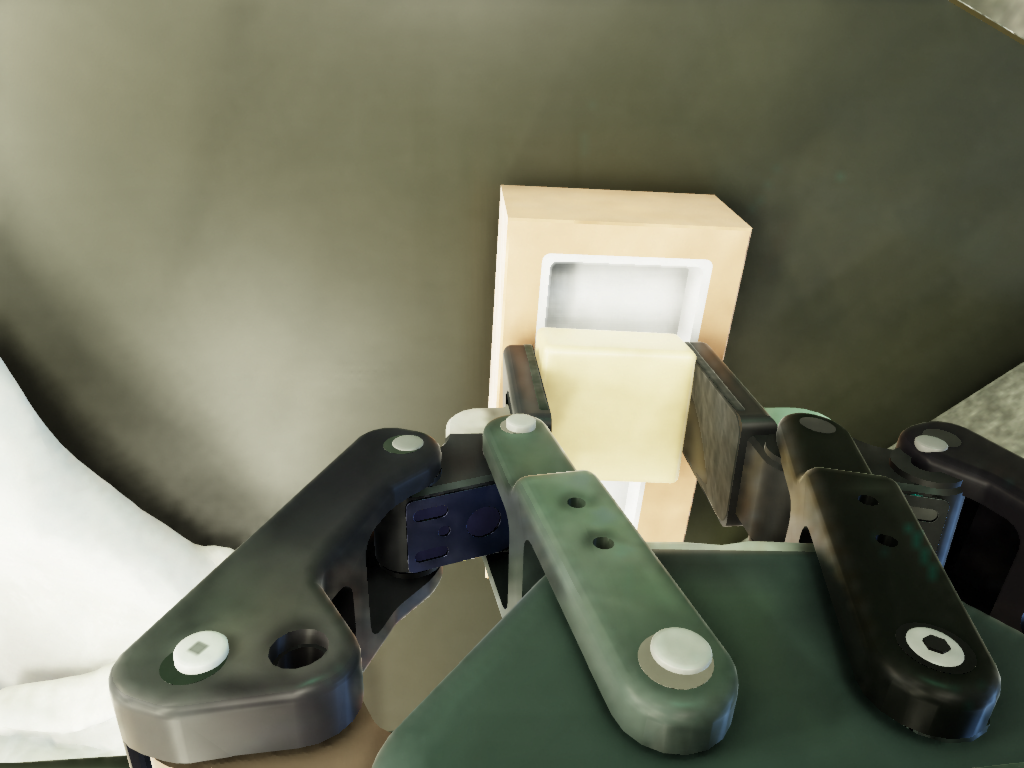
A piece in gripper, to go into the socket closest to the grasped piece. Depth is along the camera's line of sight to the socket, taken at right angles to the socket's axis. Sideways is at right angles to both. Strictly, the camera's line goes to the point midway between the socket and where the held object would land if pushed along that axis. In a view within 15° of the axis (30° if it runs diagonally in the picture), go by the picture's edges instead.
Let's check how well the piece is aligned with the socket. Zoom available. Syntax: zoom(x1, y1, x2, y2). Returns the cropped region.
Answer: zoom(460, 140, 820, 500)
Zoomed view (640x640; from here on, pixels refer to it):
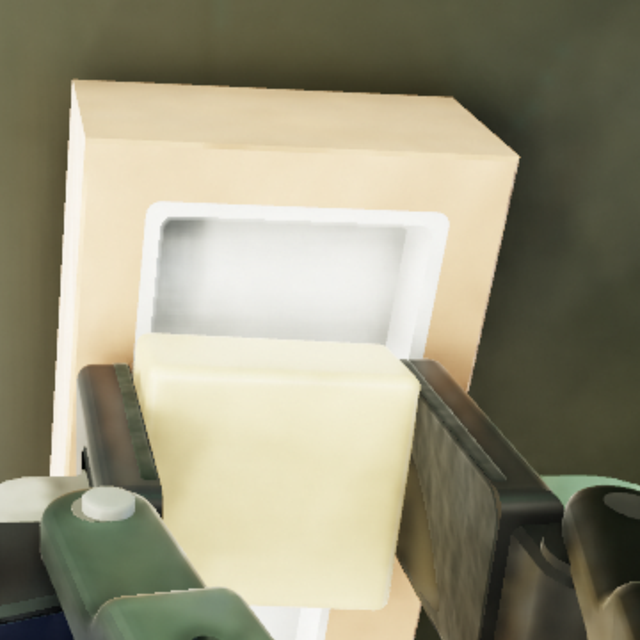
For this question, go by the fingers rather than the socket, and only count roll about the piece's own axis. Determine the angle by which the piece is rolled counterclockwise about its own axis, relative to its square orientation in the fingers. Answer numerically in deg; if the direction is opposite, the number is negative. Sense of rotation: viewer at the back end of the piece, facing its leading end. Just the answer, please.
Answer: -2
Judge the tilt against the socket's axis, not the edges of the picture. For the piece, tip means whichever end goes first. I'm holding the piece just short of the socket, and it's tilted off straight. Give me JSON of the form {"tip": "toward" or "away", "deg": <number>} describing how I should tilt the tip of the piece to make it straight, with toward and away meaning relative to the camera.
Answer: {"tip": "toward", "deg": 9}
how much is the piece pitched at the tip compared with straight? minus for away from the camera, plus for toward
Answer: -9°
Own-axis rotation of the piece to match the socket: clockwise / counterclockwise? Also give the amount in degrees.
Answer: 1° counterclockwise
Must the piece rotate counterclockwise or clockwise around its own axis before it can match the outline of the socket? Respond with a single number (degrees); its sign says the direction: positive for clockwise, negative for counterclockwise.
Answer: -1
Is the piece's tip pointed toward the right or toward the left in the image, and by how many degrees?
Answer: Toward the left, 3°
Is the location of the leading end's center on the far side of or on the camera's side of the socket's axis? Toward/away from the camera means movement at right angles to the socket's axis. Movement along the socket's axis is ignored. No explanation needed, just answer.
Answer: far side
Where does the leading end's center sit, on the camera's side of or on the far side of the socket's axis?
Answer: far side
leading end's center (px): (250,448)
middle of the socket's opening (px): (282,339)
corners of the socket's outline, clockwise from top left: (161,215), (434,226), (390,451), (140,445)
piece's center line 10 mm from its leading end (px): (264,476)
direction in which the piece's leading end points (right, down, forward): [-0.06, -0.34, 0.94]
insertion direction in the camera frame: [-0.07, -0.48, 0.88]
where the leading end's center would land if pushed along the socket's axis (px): (247,438)
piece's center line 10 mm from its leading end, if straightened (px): (264,488)
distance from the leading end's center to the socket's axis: 14.5 mm
